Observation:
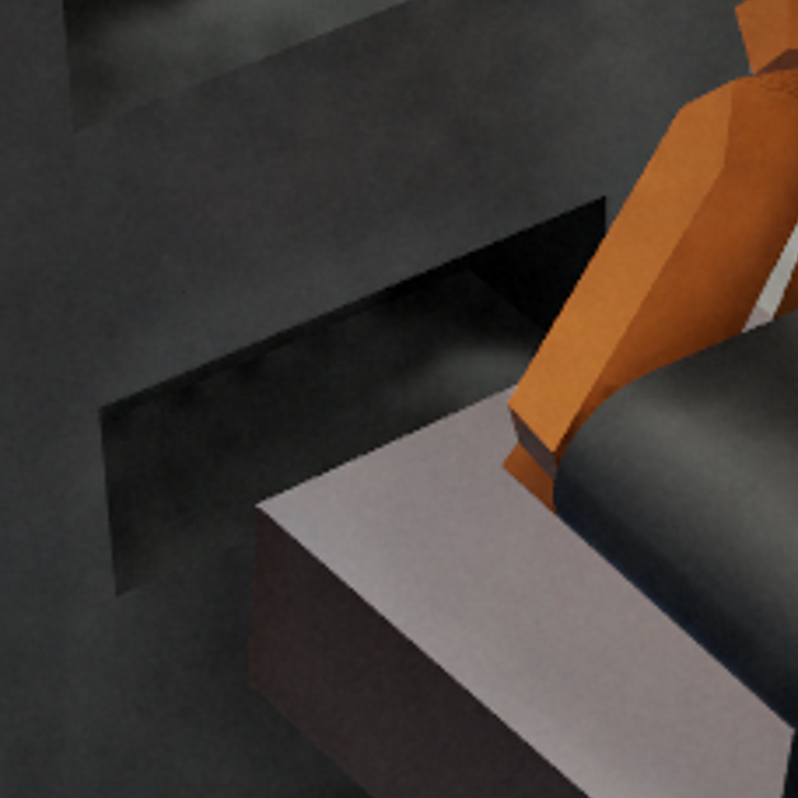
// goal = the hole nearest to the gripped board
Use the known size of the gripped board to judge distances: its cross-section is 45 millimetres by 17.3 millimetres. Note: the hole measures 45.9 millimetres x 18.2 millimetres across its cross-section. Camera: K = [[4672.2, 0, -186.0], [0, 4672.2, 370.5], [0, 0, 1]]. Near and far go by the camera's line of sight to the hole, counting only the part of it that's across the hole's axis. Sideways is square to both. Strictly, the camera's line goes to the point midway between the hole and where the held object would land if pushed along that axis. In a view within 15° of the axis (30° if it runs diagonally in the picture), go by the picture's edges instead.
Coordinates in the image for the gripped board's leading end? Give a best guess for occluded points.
(492, 482)
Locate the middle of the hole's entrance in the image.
(362, 395)
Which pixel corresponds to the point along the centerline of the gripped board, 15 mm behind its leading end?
(625, 591)
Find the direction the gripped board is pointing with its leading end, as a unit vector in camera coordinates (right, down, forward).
[-0.55, -0.52, 0.66]
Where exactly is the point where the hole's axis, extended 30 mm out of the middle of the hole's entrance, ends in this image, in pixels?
(593, 597)
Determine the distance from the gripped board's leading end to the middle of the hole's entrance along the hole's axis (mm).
15 mm
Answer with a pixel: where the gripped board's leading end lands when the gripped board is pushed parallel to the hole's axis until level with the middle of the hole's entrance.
(382, 386)
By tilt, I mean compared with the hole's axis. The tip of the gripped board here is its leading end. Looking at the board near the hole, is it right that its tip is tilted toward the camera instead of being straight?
Yes
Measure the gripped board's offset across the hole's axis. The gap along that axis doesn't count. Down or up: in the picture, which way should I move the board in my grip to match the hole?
down
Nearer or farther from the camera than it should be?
farther
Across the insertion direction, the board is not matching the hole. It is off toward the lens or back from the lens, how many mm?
Back from the lens, 1 mm.
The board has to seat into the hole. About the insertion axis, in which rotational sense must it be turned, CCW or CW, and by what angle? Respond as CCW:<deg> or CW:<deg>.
CCW:3
